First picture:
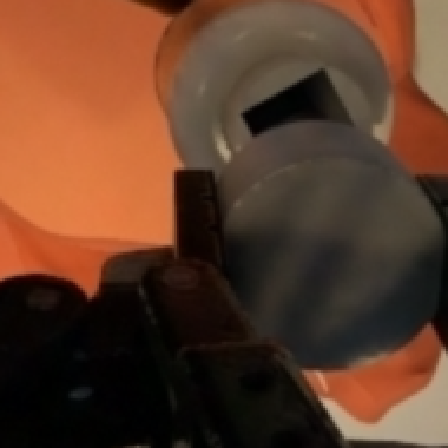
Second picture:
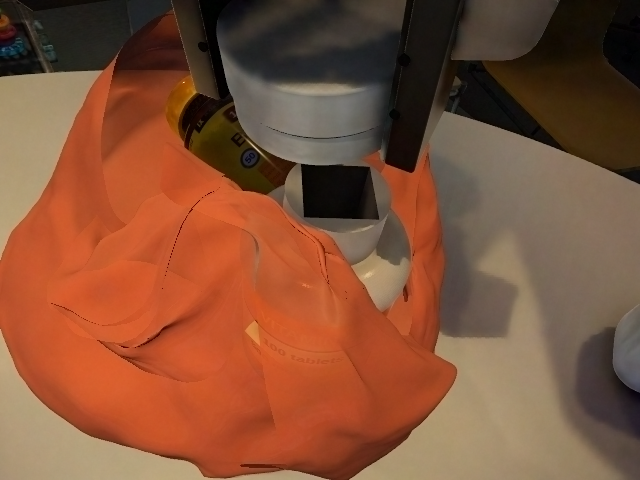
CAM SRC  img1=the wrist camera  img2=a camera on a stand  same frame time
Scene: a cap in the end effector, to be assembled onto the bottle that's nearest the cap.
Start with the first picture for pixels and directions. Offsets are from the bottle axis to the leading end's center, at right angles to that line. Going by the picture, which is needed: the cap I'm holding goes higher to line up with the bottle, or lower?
higher
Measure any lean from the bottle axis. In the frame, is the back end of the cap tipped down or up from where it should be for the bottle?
down
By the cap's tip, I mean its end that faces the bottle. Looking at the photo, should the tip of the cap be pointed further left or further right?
It should be pointed further left.
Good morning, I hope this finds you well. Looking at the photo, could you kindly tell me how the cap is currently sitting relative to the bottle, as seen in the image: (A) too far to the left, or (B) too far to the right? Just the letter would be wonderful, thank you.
A
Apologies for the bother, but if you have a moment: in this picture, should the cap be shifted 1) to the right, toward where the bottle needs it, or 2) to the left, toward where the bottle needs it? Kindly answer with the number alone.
1
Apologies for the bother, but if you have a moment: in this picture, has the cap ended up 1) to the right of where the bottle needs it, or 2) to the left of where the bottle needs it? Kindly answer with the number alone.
2
